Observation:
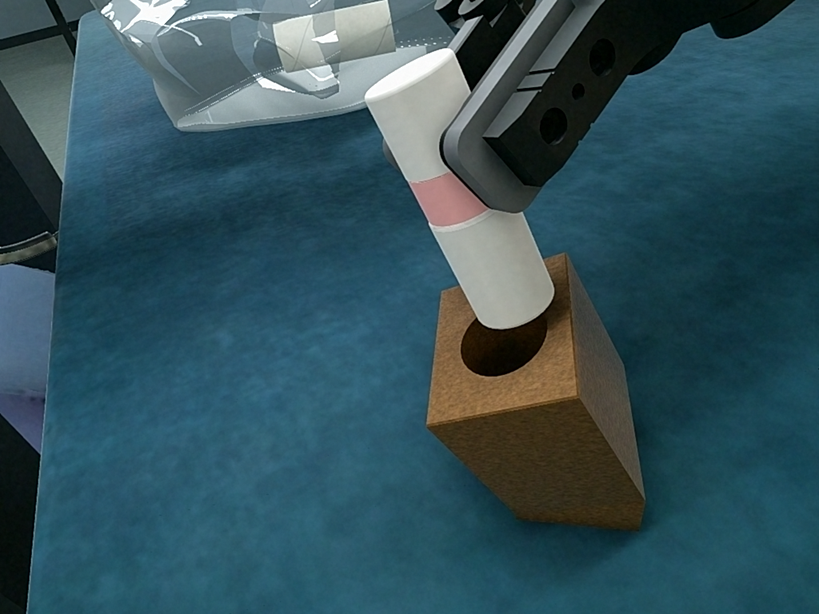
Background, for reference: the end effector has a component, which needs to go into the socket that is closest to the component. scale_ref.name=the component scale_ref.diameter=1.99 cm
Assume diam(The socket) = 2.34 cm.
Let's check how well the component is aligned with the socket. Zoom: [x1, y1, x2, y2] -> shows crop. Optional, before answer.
[290, 10, 730, 450]
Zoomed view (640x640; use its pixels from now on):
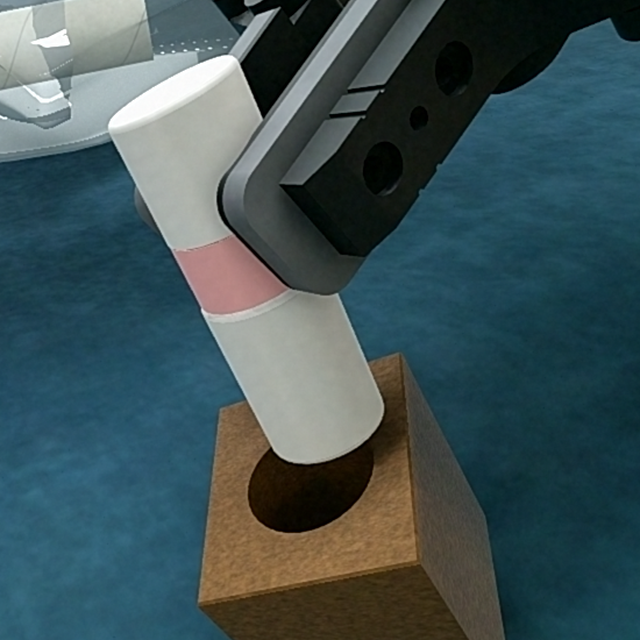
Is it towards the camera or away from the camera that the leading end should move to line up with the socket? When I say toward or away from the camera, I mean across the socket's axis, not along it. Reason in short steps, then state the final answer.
Leading end at (328, 427), socket at (308, 475)
Gap along the axis ≈ 4.7 mm
Pushed straight in, it lands at (339, 443)
Its miss has a component of 9.4 px away from the camera
Scale that way ≈ 4.12 px/mm
Offset = 9.4 / 4.12 = 2.3 mm
So: towards
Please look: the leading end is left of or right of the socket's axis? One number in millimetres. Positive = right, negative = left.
+7.3
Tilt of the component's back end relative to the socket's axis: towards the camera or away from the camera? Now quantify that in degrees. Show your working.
If it were straight, the component would be seen about 47° from end-on
It's seen about 57° from end-on
Its back end leans 57 - 47 = 10° away from the camera, so its leading end points towards the camera
So: 10° away
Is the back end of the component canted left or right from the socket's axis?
right
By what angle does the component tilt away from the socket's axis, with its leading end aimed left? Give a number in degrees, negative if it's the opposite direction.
+7
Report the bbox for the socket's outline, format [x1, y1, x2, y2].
[248, 421, 374, 532]
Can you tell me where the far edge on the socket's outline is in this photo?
(283, 436)
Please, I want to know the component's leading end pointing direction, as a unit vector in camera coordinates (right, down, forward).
[0.45, 0.76, 0.48]
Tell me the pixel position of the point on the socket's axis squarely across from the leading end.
(296, 458)
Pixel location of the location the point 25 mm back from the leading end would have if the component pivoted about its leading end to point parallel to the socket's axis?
(262, 325)
